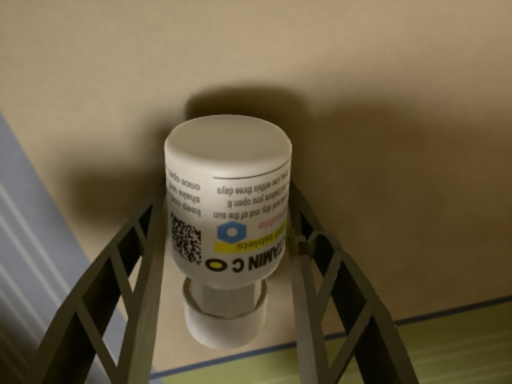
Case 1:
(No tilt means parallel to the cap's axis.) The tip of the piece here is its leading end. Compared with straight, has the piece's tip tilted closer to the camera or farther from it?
Closer to the camera.

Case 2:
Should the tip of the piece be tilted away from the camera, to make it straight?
Yes

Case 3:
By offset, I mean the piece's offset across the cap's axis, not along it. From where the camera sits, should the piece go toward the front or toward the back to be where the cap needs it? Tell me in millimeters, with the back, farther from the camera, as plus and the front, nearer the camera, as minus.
+5.0 mm
